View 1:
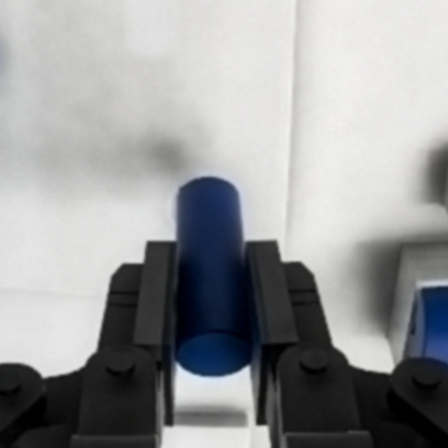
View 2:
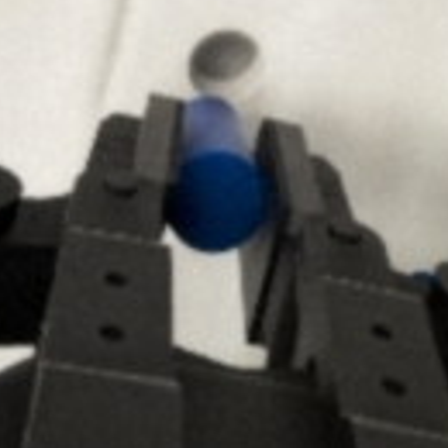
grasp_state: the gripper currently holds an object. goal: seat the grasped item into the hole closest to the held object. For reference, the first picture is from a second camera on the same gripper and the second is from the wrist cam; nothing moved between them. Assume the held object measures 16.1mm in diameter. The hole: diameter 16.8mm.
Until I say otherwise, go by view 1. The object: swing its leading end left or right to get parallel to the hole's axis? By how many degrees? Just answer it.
4° right
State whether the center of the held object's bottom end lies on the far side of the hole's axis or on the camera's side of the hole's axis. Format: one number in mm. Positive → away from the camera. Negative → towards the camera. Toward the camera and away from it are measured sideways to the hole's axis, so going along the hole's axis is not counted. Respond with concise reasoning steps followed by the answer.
View 1: leading end at x=208, y=200, hole at x=199, y=208
View 2: leading end at x=206, y=134, hole at x=226, y=67
Let g be the gap along the axis, d the offset away from view 1's camera, and s the offset to the right in view 1
s ≈ 2.0 mm
In view 1 it looks -2.4 mm out along the axis: 0.51 g + 0.86 d - 0.01 s = -2.4
In view 2 it looks 12.6 mm out along the axis: 0.35 g - 0.82 d - 0.46 s = 12.6
Solving: g = 13.5 mm, d = -10.7 mm
So: -10.7
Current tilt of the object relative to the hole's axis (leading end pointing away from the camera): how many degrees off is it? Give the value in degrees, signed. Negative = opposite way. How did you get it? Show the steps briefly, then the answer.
Leading end at x=208, y=200
30 mm back along its center line: x=211, y=287
If it were straight, that would be at x=203, y=268
The difference has a component of 19.7 px away from the camera
At about 3.66 px/mm, that's 19.7 / 3.66 = 5.4 mm
Its back end leans asin(5.4 / 30) = 10° that way, so its leading end points towards the camera
So: -10
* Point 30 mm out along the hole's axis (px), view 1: x=193, y=271
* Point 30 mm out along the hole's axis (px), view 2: x=237, y=120
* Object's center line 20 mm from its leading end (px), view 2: x=209, y=157
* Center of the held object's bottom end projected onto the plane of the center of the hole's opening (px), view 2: x=203, y=109
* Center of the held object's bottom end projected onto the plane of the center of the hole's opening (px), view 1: x=210, y=175
